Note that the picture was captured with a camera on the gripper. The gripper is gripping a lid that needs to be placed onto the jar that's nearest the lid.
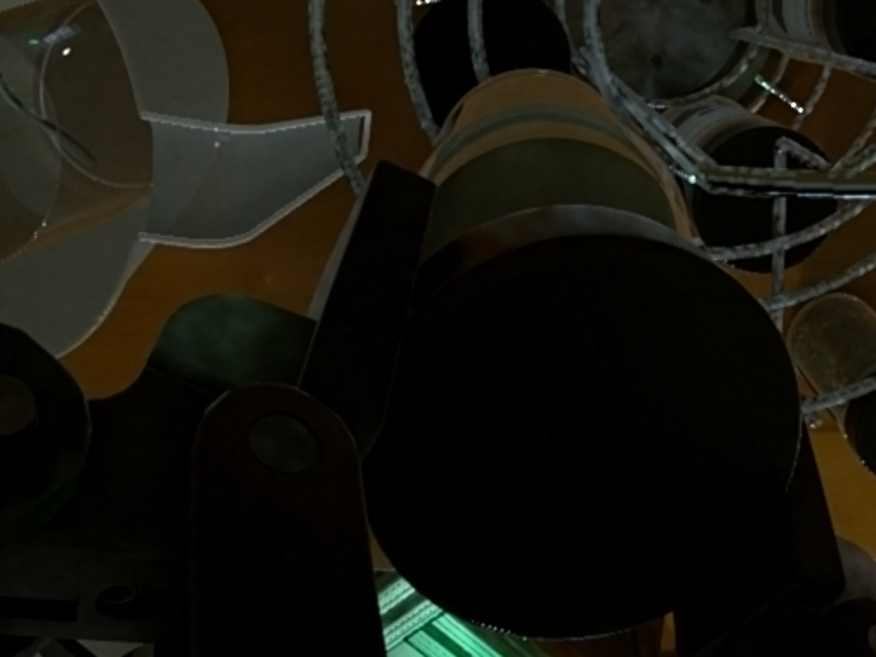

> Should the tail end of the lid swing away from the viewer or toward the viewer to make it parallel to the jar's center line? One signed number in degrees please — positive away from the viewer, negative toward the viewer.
1
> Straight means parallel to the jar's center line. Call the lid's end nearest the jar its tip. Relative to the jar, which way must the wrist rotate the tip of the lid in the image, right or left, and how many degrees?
Right, 7 degrees
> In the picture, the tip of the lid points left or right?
left
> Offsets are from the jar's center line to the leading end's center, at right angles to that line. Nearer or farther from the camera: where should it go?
nearer
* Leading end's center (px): (565, 408)
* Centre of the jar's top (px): (545, 258)
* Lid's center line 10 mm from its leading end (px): (584, 451)
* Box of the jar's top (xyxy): [418, 132, 671, 374]
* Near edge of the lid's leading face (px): (538, 206)
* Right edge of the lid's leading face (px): (758, 369)
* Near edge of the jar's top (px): (529, 132)
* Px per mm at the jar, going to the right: 6.9
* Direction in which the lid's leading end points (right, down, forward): [-0.27, -0.36, 0.89]
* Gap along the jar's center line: 36.5 mm
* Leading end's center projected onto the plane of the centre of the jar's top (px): (549, 294)
